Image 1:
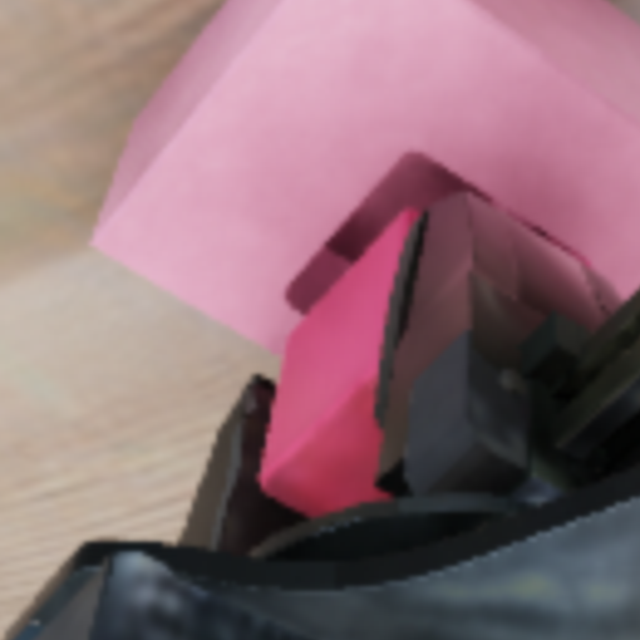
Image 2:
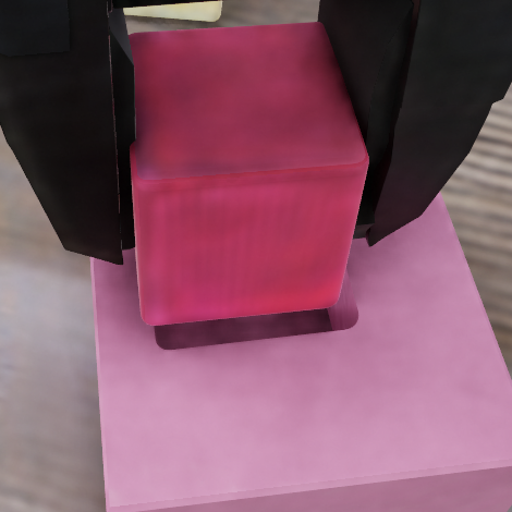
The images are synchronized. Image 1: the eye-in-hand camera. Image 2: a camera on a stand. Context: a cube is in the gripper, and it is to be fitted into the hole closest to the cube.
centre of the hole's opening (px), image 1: [437, 285]
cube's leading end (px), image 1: [432, 329]
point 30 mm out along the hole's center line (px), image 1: [435, 441]
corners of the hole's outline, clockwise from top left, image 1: [412, 145], [605, 270], [459, 404], [272, 297]
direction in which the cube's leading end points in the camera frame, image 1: [0.02, -0.47, 0.88]
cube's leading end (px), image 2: [230, 243]
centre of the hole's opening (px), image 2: [245, 256]
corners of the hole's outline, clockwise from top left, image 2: [138, 190], [320, 176], [363, 330], [156, 351]
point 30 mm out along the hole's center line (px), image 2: [256, 116]
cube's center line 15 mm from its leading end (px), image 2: [233, 173]
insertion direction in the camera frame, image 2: [-0.05, 0.58, 0.81]
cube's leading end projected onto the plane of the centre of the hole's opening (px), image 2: [228, 265]
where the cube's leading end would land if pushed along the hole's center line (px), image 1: [433, 303]

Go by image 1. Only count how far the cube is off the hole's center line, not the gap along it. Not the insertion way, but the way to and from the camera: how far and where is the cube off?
3.2 mm too far from the camera

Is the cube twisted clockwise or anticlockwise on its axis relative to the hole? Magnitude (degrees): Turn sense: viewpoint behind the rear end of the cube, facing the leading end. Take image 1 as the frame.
0.6 degrees clockwise

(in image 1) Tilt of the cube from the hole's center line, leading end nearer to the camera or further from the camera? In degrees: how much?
1.0 degrees further

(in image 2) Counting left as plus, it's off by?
2.6 mm

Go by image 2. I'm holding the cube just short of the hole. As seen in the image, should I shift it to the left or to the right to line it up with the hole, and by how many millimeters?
To the right, 2.6 mm
